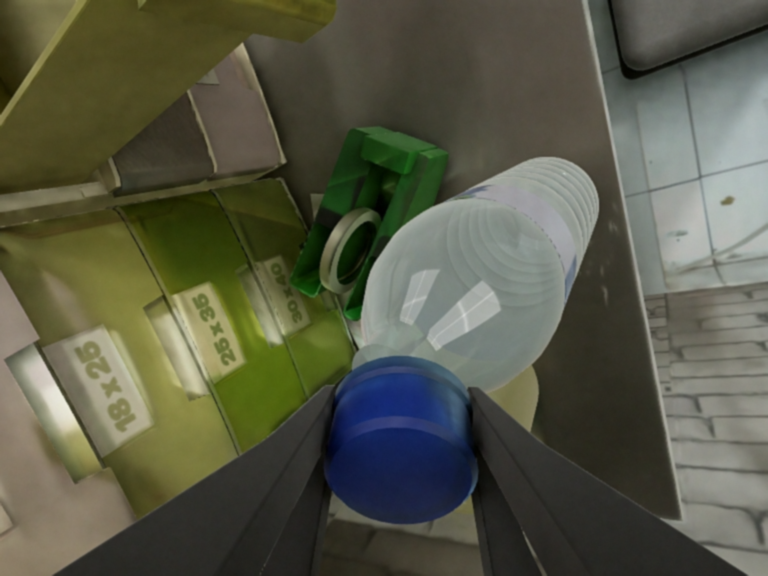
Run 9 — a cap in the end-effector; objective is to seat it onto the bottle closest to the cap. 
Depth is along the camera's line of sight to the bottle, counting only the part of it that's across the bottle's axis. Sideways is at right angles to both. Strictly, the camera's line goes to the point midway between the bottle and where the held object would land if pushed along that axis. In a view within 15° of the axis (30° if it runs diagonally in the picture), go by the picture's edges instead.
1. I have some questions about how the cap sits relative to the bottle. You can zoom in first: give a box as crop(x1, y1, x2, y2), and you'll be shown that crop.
crop(270, 210, 590, 530)
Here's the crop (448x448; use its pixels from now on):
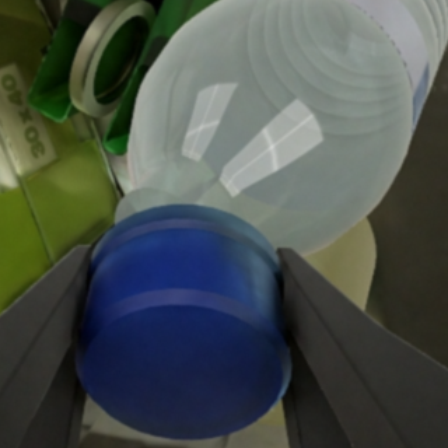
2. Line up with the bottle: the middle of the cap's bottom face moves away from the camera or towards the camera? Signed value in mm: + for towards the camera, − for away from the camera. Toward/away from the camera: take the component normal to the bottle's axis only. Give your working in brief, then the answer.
Leading end at (184, 282), bottle at (161, 237)
Gap along the axis ≈ 24.0 mm
Pushed straight on, it lands at (234, 217)
Its miss has a component of 63.6 px towards the camera
Scale that way ≈ 3.34 px/mm
Offset = 63.6 / 3.34 = 19.0 mm
So: -19.0
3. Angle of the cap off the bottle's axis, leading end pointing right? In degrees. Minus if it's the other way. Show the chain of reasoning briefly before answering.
Leading end at (184, 282)
20 mm back along its center line: (181, 377)
If it were straight, that would be at (126, 357)
The difference has a component of 54.8 px right
At about 6.72 px/mm, that's 54.8 / 6.72 = 8.2 mm
Its rear end leans asin(8.2 / 20) = 24° that way, so its leading end points left
So: -24
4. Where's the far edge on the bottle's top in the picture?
(136, 267)
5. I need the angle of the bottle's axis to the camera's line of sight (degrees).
44
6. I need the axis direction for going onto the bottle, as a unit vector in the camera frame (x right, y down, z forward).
[0.48, -0.35, 0.80]
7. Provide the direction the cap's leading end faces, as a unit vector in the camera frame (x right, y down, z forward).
[0.06, -0.46, 0.88]
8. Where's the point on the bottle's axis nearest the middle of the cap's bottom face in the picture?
(104, 298)
